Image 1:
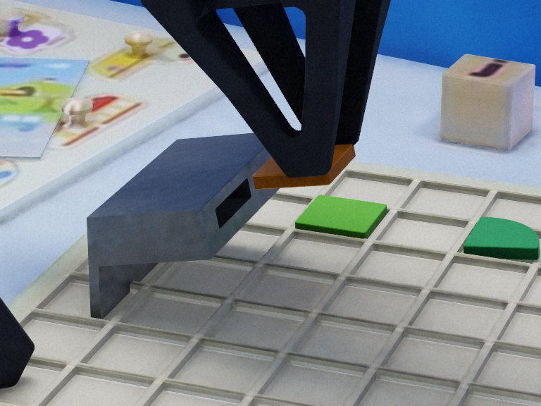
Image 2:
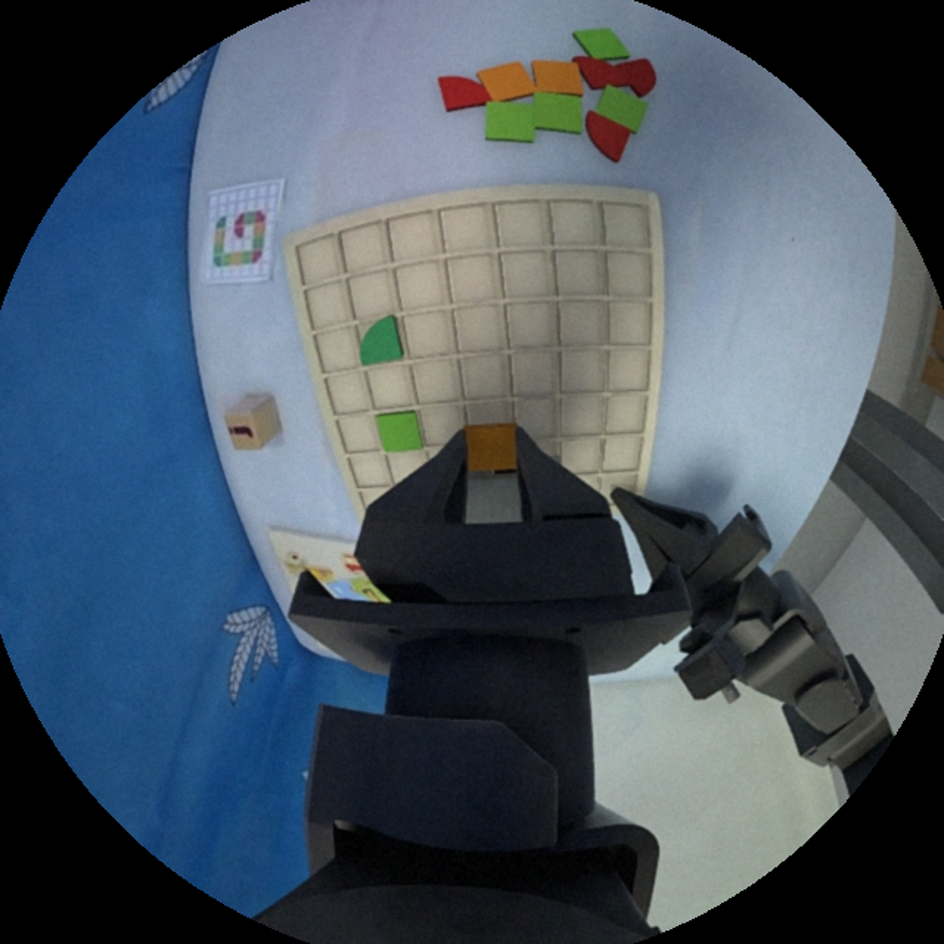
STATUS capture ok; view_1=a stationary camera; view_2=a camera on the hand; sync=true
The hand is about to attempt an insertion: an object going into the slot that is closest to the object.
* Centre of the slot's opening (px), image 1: (233, 202)
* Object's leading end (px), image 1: (267, 168)
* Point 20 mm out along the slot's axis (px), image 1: (291, 198)
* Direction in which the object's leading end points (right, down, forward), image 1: [-0.91, 0.05, 0.41]
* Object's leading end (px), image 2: (493, 467)
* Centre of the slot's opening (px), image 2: (518, 468)
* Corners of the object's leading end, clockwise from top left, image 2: (468, 465), (518, 462), (519, 468), (468, 471)
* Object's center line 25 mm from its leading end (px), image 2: (490, 428)
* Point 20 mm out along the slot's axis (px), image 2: (517, 440)
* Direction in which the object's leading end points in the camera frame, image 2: [0.11, 0.72, 0.69]
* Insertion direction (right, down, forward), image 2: [0.12, 0.71, 0.69]
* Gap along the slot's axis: 8.2 mm
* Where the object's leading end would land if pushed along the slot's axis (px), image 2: (494, 478)
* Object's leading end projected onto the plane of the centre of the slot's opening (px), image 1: (244, 170)

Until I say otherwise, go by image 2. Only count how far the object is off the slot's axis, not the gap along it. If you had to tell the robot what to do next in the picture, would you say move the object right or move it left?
I'd say move it right.

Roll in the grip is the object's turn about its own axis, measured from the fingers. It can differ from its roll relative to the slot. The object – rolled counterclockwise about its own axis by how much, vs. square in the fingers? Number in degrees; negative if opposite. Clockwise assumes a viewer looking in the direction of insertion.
0

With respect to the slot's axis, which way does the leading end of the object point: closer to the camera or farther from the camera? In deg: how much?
Closer, 1 deg

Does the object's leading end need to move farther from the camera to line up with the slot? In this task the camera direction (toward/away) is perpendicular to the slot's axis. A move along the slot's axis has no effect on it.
Yes

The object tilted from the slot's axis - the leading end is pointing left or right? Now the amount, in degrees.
Left, 1 deg

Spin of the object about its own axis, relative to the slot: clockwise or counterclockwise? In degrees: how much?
Counterclockwise, 1 deg

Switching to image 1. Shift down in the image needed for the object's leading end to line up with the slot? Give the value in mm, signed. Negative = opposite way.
10.2

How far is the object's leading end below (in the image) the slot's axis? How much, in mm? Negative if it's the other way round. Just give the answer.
-10.2
